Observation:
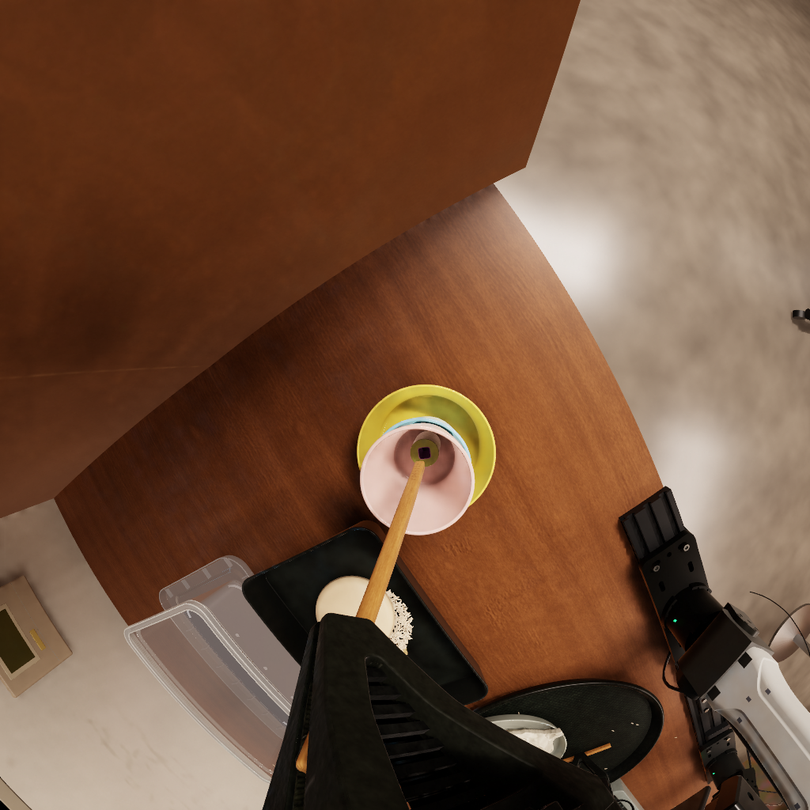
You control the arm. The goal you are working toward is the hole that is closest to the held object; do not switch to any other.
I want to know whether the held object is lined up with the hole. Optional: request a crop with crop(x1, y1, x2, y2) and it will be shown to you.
crop(370, 410, 470, 510)
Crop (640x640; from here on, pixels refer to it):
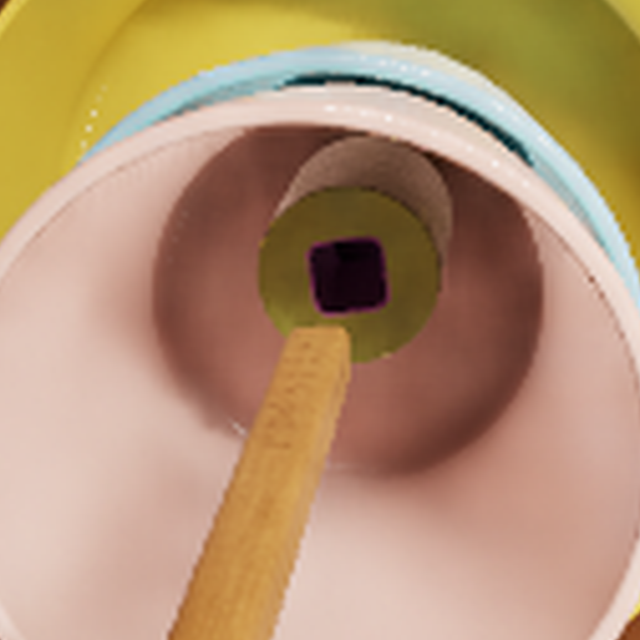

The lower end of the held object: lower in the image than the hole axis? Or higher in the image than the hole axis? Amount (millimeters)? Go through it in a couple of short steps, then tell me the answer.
Leading end at (319, 355), hole at (348, 276)
Gap along the axis ≈ 20.3 mm
Pushed straight in, it lands at (334, 312)
Its miss has a component of 36.4 px down in the image
Scale that way ≈ 8.06 px/mm
Offset = 36.4 / 8.06 = 4.5 mm
So: 4.5 mm lower

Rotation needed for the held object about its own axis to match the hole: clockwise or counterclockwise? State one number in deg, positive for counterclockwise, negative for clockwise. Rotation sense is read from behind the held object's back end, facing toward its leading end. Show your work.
Across its leading end, its midline runs from (288, 355) to (350, 354)
Matched to the hole, that would run from (288, 358) to (350, 351)
So it's rolled about 5° clockwise
So: 5
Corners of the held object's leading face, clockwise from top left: (286, 326), (348, 324), (351, 383), (290, 385)
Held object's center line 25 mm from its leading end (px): (298, 416)
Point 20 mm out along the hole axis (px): (334, 315)
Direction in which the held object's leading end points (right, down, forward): [0.12, -0.11, 0.99]
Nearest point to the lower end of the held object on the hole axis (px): (334, 316)
